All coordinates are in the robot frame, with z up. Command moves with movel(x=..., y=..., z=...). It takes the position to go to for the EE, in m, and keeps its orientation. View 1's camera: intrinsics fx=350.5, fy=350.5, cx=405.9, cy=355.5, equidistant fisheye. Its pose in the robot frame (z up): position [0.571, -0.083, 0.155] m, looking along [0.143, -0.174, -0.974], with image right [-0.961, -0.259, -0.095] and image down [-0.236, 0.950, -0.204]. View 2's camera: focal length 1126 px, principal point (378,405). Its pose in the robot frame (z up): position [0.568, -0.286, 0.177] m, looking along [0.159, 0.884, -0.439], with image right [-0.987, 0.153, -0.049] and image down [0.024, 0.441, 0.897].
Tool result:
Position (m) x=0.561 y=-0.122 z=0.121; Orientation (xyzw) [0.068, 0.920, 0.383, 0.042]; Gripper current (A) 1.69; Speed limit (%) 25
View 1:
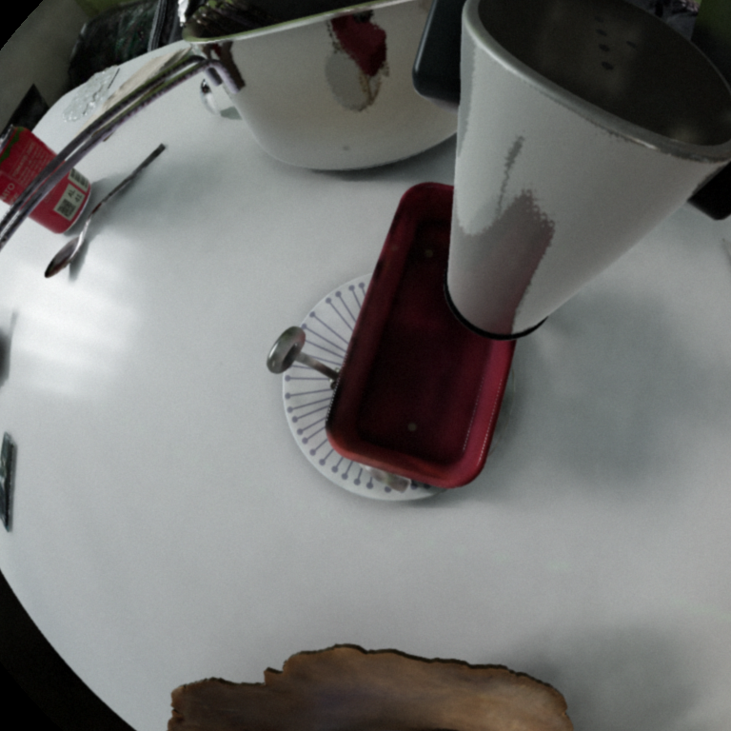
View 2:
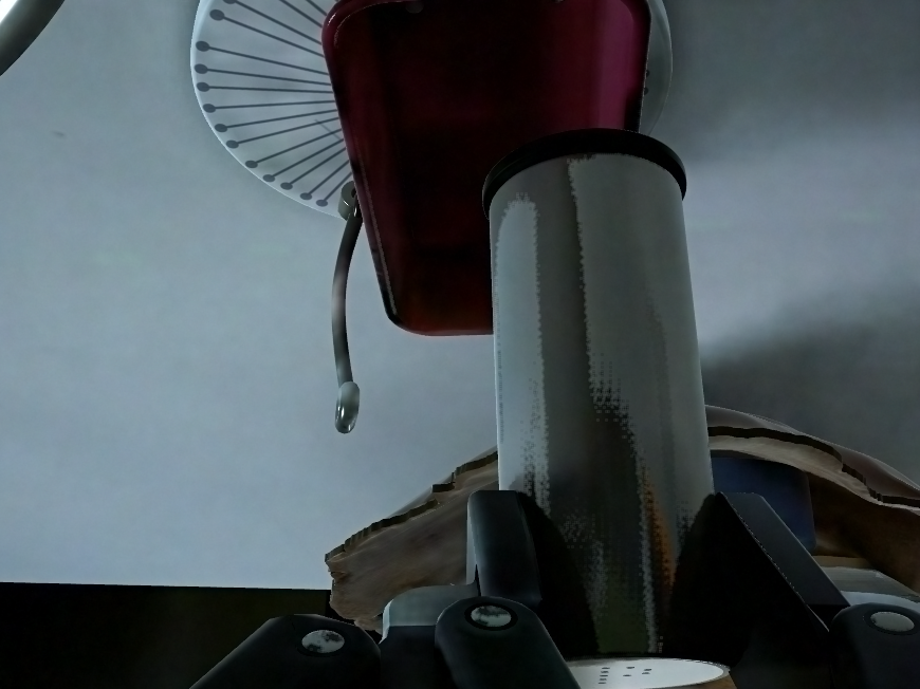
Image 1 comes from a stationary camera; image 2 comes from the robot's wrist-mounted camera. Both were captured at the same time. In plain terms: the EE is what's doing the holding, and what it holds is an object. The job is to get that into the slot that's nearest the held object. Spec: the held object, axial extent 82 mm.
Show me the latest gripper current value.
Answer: 1.69 A
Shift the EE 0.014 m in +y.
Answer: movel(x=0.561, y=-0.108, z=0.121)
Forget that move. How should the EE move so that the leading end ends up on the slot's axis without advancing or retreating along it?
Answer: movel(x=0.577, y=-0.111, z=0.121)
